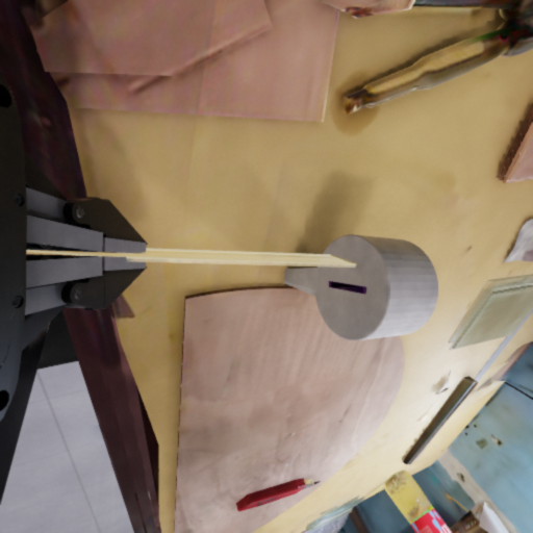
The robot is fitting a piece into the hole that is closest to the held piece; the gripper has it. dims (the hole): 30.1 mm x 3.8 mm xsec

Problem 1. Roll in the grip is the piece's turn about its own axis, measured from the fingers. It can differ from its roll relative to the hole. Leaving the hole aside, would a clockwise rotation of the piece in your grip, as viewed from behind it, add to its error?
Yes
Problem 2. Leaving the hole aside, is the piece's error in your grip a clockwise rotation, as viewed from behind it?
Yes
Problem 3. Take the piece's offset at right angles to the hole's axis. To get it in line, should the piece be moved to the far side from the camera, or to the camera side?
To the far side from the camera, 2.4 mm.
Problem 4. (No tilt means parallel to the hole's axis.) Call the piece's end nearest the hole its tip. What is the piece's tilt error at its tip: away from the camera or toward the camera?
The tip is off by 11° toward the camera.
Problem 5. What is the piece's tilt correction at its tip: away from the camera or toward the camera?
The tip needs 11° away from the camera.
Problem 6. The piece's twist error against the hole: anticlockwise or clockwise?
The twist error is clockwise.
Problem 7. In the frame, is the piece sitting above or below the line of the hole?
Above
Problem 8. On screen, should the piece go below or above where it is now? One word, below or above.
below
